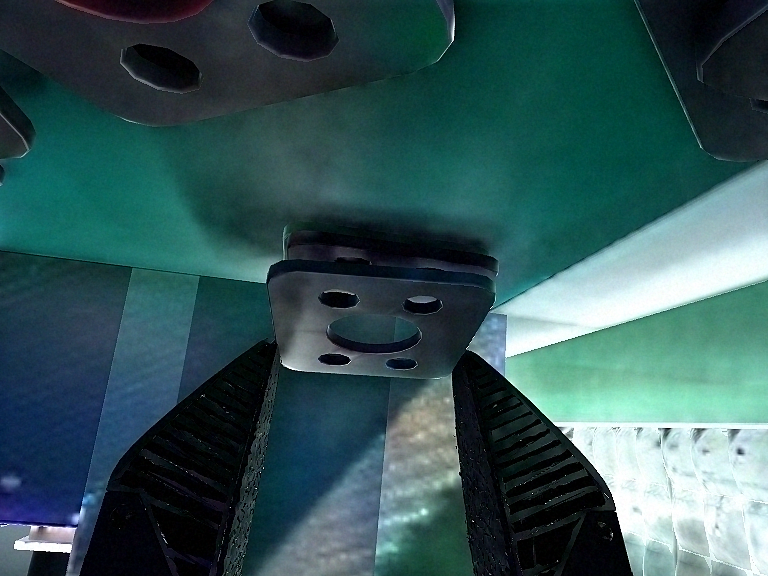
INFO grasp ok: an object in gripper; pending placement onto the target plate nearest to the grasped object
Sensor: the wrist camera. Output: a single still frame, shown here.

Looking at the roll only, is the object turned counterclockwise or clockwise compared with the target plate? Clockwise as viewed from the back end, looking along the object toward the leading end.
Counterclockwise
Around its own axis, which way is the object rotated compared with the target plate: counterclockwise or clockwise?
Counterclockwise
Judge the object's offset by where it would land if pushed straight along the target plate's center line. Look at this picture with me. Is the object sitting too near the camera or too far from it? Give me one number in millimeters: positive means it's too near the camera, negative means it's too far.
+7 mm
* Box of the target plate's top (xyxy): [284, 238, 509, 316]
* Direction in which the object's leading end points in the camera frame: [0.03, -0.87, 0.50]
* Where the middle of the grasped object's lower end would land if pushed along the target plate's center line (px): (378, 278)
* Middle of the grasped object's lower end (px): (374, 325)
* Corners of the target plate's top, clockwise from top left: (284, 238), (509, 269), (442, 316), (286, 297)
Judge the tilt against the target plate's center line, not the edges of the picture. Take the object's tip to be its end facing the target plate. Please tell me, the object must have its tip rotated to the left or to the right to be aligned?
To the right.
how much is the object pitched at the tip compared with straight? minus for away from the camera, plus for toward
-15°
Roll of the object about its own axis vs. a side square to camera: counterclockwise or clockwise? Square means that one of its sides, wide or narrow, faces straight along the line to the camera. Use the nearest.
Clockwise
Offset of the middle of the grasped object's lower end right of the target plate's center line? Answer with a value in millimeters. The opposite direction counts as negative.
-1
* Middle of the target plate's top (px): (380, 285)
